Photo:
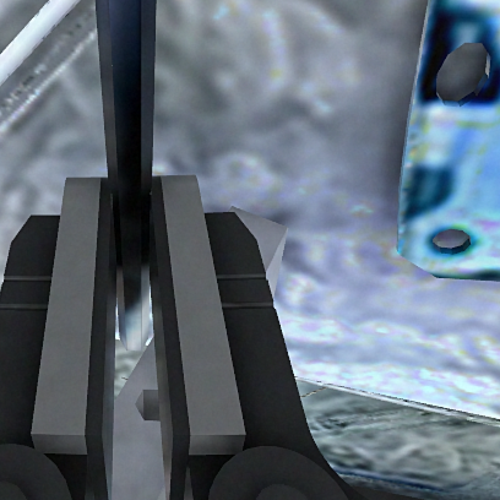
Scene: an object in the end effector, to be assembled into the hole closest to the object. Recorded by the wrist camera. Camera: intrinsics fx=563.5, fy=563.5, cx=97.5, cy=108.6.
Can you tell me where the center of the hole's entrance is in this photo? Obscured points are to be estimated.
(152, 404)

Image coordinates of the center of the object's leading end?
(133, 338)

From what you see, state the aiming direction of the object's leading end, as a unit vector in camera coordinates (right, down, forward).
[0.06, 0.69, 0.73]

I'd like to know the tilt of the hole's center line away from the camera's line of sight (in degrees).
26°

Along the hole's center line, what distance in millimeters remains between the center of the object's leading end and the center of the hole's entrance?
12.9 mm

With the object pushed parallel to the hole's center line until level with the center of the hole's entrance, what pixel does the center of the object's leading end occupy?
(135, 370)

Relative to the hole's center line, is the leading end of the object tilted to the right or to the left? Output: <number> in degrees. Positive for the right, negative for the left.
-1

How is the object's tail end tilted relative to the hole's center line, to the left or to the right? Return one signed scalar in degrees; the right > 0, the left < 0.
+1

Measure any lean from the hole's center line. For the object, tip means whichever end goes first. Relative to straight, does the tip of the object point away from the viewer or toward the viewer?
away

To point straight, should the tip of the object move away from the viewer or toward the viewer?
toward

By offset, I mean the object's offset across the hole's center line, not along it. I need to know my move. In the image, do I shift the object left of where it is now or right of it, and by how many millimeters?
Right of it, 3.5 mm

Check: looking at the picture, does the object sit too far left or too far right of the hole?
Too far left

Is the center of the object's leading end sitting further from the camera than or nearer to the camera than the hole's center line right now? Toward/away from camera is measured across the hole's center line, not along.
Further

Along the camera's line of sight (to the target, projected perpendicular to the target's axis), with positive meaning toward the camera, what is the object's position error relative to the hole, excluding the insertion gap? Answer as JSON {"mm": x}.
{"mm": -7.3}
